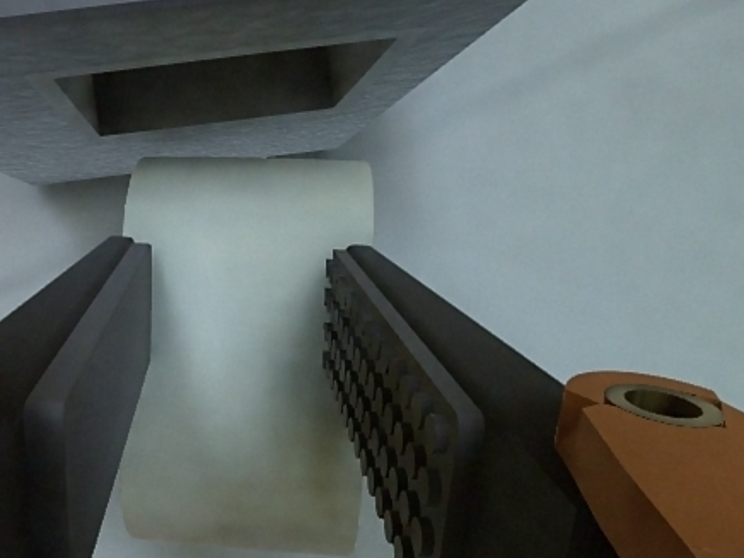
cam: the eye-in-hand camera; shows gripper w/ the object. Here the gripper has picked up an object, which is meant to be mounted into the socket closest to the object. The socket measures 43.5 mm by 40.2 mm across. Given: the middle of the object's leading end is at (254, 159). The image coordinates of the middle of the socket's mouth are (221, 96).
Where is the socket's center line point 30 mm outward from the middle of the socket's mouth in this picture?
(244, 289)
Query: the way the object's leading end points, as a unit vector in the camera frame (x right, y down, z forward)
[0.03, -1.00, -0.09]
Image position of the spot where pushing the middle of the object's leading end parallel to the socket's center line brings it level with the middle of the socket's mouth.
(250, 123)
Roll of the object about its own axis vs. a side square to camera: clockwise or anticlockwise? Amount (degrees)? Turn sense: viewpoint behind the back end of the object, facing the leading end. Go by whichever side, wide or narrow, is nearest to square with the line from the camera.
anticlockwise, 3°
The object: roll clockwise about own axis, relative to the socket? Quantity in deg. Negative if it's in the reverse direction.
-8
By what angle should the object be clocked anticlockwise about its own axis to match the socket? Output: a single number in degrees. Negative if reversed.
-8
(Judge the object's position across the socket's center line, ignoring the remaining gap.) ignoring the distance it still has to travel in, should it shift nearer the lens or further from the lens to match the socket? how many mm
nearer the lens, 25.0 mm
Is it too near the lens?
No
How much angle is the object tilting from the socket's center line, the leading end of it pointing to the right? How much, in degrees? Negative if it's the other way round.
9
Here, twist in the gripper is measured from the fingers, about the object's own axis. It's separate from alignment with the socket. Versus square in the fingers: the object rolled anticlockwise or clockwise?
anticlockwise
